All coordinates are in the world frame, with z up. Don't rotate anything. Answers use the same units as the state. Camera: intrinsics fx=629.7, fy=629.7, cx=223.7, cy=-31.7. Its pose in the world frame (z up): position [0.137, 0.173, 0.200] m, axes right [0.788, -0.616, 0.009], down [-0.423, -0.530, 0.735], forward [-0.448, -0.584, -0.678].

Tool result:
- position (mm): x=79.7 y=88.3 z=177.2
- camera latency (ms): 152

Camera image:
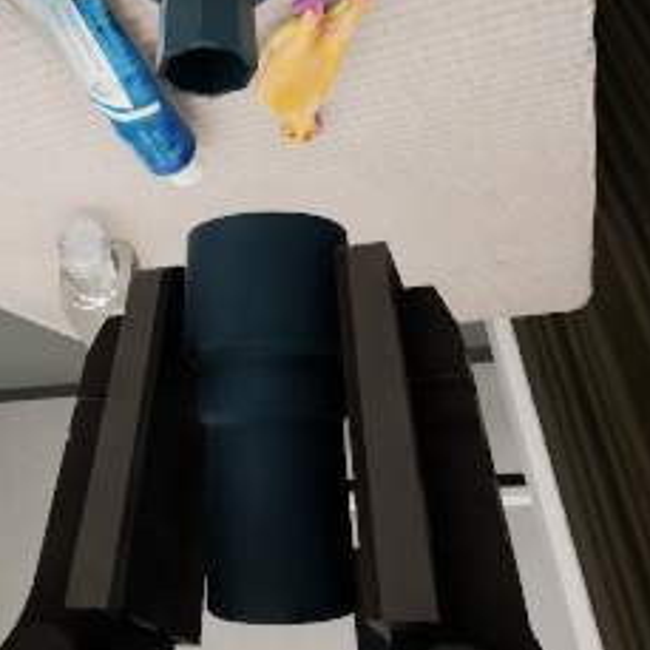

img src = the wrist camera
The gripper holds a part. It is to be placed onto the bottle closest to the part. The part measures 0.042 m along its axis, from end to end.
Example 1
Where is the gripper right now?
x=79.7 y=88.3 z=177.2
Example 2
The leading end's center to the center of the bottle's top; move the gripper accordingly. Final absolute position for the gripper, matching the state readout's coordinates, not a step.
x=73.3 y=95.7 z=148.8
